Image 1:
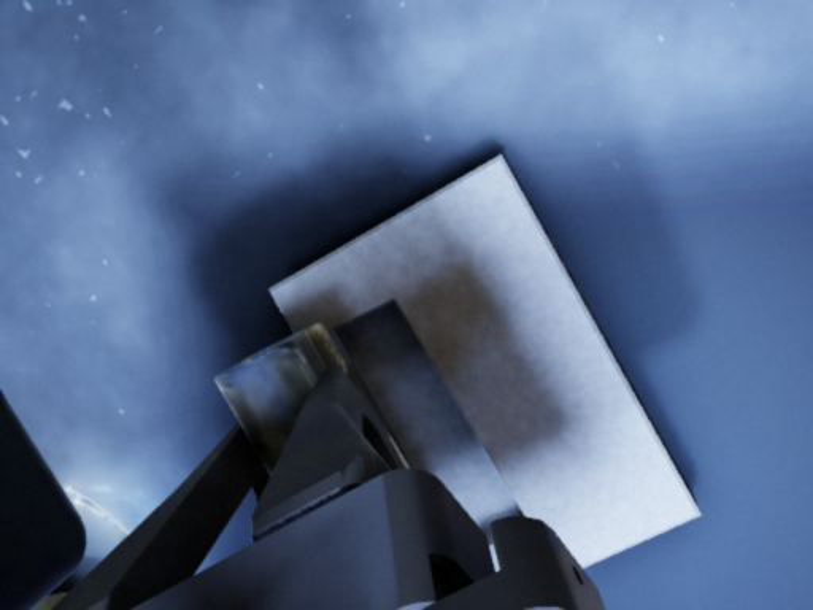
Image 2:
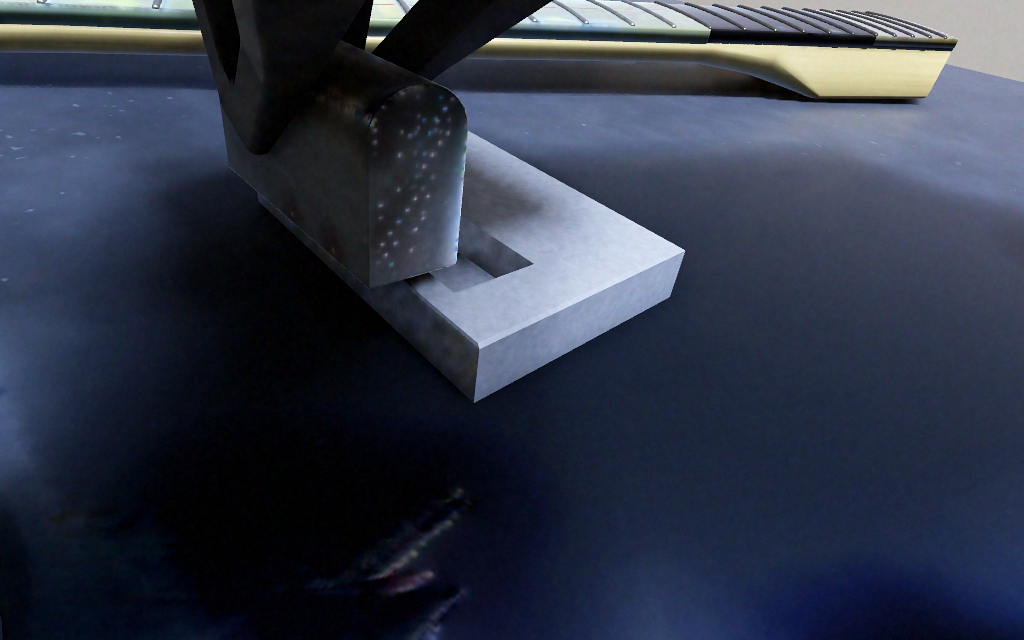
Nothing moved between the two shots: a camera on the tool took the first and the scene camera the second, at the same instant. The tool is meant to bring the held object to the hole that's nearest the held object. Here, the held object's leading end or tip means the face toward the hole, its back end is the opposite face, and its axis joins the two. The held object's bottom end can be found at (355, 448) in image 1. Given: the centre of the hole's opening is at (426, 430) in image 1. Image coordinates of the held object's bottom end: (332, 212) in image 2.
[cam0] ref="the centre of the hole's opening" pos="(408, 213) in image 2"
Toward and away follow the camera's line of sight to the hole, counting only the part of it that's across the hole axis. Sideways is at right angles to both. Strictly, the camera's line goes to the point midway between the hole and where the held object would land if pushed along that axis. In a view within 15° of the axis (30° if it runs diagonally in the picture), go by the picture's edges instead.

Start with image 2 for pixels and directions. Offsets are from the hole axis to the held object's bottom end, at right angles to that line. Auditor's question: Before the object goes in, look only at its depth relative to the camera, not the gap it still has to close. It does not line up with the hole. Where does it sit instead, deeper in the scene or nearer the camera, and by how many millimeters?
Nearer the camera, 4.7 mm
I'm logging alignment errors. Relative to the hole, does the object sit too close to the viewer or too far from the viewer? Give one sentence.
It sits too close to the viewer.
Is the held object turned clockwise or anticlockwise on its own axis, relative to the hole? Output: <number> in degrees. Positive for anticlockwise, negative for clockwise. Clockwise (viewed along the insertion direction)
0.1
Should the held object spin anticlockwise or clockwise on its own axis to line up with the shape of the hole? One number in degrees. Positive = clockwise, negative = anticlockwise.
0.1
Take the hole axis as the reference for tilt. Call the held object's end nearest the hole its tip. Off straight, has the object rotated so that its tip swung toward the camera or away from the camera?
Toward the camera
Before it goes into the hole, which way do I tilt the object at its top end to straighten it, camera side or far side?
Camera side
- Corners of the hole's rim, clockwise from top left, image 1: (321, 334), (396, 292), (531, 527), (454, 563)
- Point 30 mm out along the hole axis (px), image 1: (405, 475)
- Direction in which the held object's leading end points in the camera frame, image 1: [0.14, -0.13, 0.98]
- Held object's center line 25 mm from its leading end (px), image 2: (327, 96)
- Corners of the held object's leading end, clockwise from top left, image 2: (229, 168), (306, 156), (456, 264), (369, 291)
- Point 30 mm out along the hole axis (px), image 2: (409, 82)
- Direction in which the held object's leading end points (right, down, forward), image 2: [-0.13, 0.81, 0.57]
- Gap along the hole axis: 2.6 mm
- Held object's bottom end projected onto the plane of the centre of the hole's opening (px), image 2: (333, 222)
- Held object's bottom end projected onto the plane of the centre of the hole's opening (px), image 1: (357, 445)
